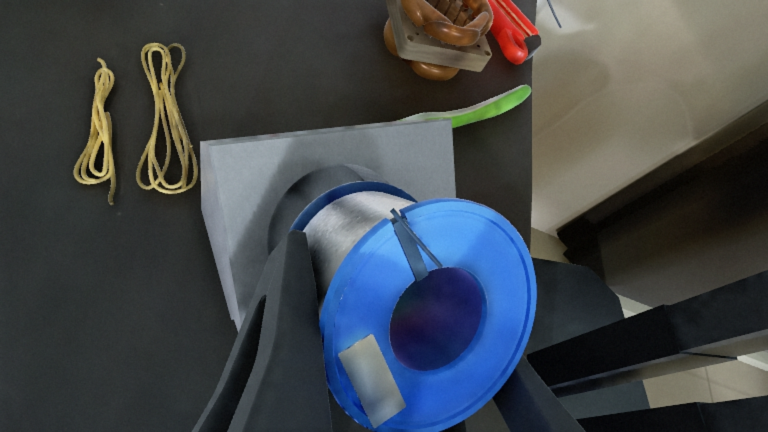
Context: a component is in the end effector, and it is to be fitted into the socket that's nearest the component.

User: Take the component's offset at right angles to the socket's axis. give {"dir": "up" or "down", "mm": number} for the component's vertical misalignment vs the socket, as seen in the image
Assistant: {"dir": "down", "mm": 2}
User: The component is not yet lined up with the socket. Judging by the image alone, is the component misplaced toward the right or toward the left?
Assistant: Toward the left
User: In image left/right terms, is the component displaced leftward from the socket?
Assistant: Yes
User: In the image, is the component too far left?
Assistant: Yes
